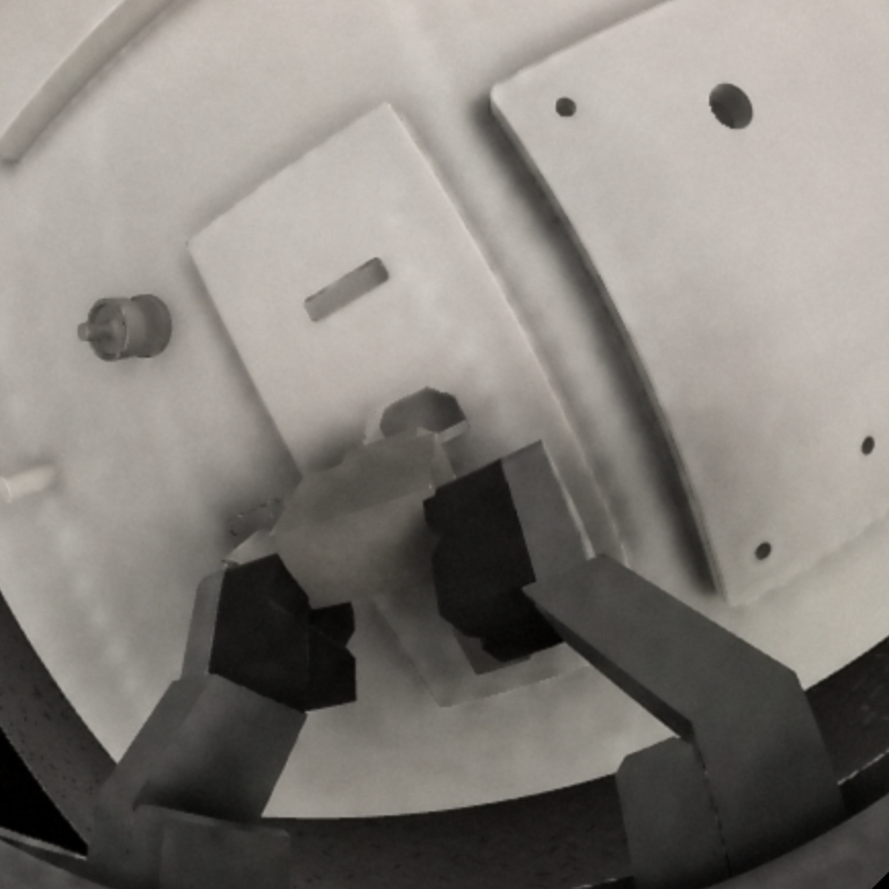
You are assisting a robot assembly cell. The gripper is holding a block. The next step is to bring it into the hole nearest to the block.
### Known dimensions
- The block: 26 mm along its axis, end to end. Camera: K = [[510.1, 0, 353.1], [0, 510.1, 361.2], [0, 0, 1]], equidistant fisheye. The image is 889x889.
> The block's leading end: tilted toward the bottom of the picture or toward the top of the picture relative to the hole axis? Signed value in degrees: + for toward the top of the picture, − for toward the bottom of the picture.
8
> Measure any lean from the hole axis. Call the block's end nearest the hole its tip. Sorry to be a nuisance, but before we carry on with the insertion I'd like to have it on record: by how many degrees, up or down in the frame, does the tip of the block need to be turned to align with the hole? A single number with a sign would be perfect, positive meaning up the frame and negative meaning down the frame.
-8°
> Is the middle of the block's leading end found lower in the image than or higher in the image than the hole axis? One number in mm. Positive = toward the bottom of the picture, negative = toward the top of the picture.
3.7
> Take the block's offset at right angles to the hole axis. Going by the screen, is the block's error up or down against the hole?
The error is down on the screen.
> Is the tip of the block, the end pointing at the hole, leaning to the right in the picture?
No
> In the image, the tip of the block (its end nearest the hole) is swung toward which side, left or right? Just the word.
left
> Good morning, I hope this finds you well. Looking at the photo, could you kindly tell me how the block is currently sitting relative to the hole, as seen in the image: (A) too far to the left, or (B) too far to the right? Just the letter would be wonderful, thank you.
A
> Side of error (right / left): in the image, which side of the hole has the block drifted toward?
Left
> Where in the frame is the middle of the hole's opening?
(411, 426)
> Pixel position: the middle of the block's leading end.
(392, 460)
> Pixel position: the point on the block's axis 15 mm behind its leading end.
(379, 507)
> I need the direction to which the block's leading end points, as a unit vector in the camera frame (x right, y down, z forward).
[0.18, -0.26, 0.95]
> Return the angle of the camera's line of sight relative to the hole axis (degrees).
18
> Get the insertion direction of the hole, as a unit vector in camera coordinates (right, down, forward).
[0.30, -0.12, 0.95]
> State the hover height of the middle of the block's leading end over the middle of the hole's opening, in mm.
8.7
